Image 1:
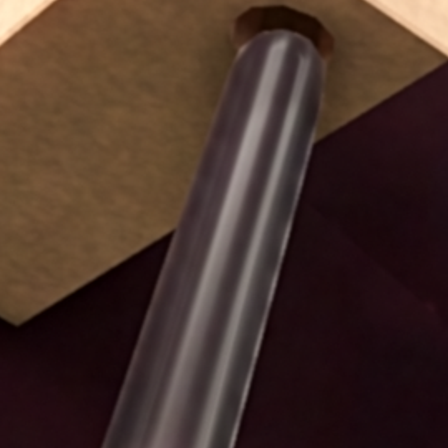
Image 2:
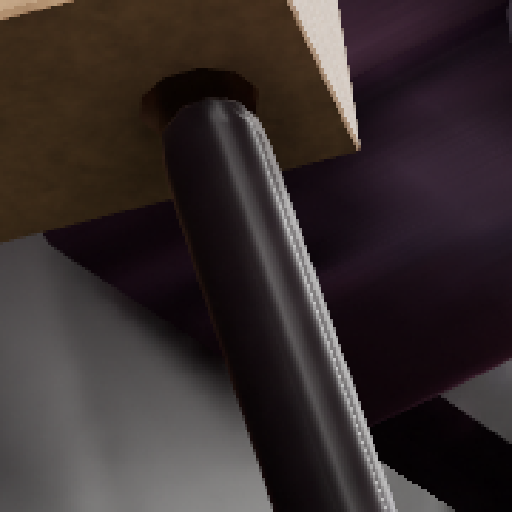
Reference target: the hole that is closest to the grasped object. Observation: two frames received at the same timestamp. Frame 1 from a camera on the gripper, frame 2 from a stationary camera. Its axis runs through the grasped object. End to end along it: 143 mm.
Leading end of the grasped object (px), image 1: (284, 59)
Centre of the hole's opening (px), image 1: (282, 40)
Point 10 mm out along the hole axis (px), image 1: (262, 126)
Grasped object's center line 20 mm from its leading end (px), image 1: (239, 208)
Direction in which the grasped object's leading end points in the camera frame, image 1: [0.17, -0.56, 0.81]
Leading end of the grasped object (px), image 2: (207, 128)
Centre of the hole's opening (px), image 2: (199, 104)
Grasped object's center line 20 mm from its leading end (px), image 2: (263, 297)
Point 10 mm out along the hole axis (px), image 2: (212, 204)
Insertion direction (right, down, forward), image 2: [-0.12, -0.81, 0.58]
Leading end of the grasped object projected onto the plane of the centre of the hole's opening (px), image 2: (204, 107)
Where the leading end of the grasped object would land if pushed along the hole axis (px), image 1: (288, 42)
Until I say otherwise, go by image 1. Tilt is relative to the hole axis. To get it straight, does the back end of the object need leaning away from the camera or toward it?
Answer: Away from the camera
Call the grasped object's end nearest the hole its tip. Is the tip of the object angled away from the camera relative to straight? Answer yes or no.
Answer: yes
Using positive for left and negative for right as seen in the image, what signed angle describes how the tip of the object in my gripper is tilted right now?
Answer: -2°
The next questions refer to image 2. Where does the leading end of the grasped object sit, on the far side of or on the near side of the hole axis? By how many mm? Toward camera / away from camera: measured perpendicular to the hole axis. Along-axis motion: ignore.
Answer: 0.5 mm to the far side
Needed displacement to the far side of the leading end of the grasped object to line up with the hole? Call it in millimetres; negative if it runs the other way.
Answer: -0.5
